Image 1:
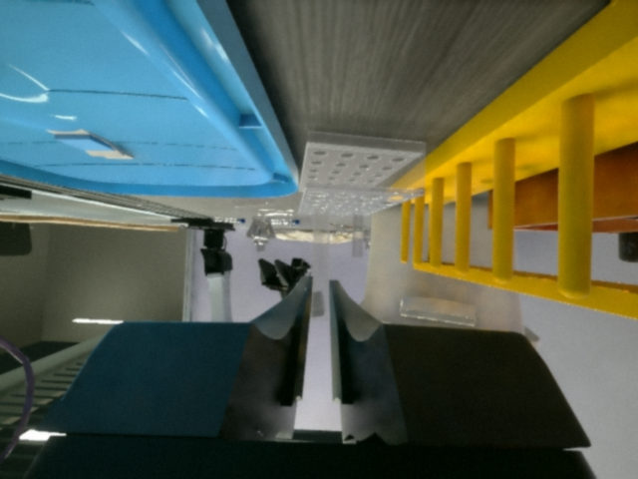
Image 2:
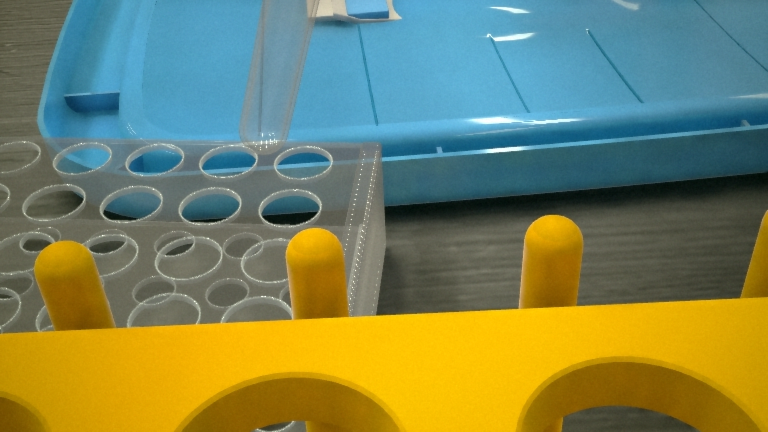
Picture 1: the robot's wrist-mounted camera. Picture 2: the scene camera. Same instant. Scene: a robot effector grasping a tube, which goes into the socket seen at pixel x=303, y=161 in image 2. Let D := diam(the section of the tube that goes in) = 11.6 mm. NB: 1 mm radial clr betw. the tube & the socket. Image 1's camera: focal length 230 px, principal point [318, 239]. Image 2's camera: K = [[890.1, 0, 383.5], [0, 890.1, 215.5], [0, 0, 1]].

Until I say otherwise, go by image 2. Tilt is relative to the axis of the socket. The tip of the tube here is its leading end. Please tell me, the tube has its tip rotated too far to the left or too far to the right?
Too far to the left.
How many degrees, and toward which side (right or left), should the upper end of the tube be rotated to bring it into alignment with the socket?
17° to the left
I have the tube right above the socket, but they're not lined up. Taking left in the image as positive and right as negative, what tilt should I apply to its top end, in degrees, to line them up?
17°
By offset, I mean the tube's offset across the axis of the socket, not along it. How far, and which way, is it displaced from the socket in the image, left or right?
10.2 mm left
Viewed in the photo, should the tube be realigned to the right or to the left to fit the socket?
Right
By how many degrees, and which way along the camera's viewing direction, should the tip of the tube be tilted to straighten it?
3° toward the camera
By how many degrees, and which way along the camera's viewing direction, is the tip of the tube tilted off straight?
3° away from the camera
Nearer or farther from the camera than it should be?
nearer
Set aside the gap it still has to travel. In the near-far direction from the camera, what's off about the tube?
It's too near the camera.
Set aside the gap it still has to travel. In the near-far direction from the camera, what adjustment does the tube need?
Move it farther from the camera.
